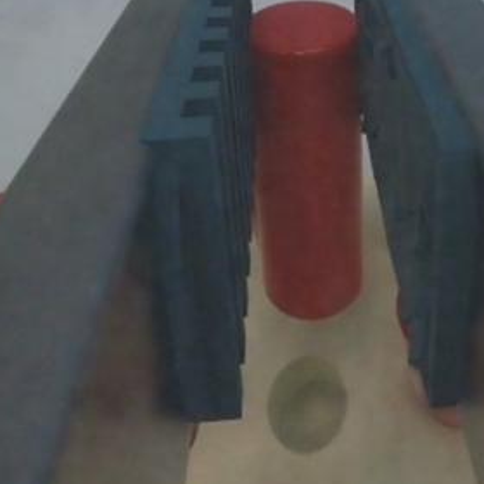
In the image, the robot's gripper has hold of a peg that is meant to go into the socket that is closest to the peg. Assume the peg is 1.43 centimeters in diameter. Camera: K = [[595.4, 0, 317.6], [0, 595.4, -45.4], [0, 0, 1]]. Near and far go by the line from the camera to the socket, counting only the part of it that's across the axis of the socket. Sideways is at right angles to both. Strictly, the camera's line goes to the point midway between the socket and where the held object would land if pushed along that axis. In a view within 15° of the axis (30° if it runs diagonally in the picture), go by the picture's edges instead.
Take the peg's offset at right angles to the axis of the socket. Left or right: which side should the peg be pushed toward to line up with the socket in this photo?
left
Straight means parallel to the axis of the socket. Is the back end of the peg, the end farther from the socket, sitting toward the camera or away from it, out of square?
Away from it
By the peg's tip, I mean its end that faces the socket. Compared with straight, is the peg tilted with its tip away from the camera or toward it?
It's tilted with its tip toward the camera.
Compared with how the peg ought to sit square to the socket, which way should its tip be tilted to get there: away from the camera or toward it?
Away from the camera
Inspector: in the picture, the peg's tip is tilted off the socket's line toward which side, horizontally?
Left
